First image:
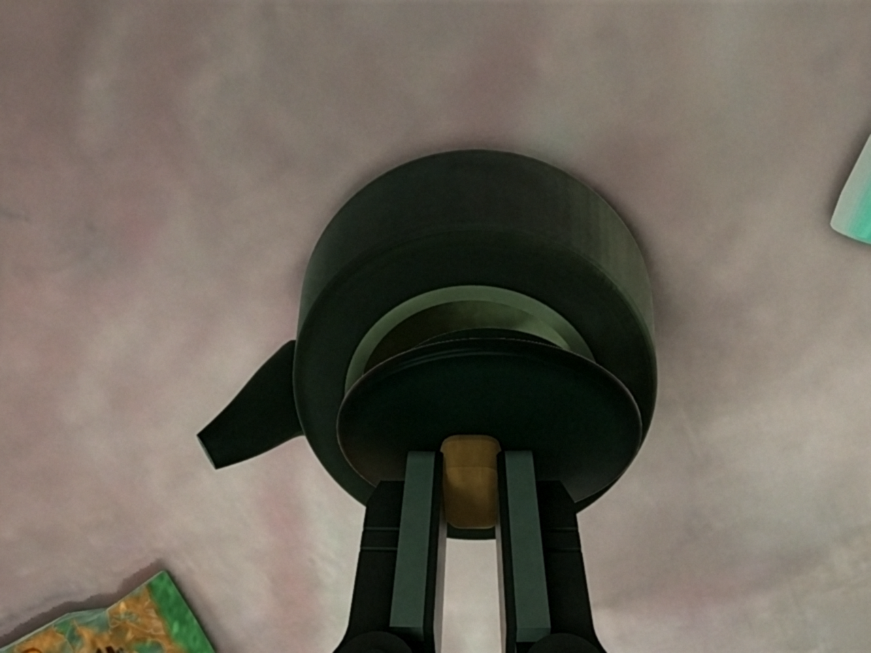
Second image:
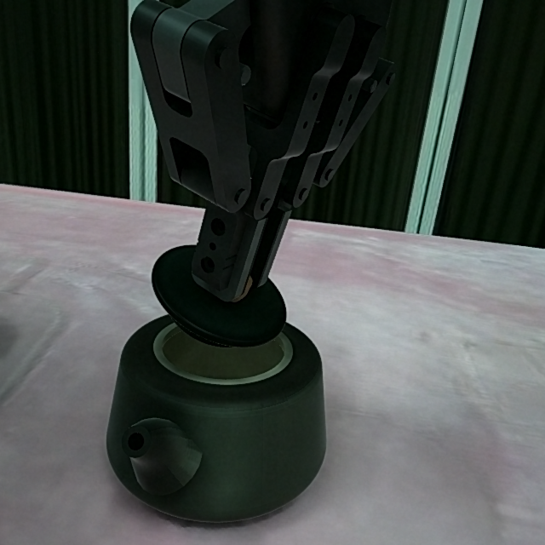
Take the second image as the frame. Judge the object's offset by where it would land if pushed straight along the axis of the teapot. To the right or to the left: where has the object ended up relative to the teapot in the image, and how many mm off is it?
To the left, 6.1 mm
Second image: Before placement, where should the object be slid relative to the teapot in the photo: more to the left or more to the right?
It should be slid more to the right.
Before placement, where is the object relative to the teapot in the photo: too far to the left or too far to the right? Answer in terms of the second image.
It's too far to the left.
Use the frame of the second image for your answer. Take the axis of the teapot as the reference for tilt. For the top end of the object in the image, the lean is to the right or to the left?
right
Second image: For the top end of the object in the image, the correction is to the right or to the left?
left
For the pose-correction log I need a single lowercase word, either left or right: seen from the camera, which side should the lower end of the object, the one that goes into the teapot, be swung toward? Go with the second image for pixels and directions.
right
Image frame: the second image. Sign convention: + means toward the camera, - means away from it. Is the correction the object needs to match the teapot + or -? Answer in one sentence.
The correction is +.
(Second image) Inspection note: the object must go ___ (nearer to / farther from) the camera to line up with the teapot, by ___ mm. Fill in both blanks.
Nearer to, 8.5 mm
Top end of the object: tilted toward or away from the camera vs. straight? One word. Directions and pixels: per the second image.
toward
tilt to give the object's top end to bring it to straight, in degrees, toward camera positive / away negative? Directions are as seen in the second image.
-14°
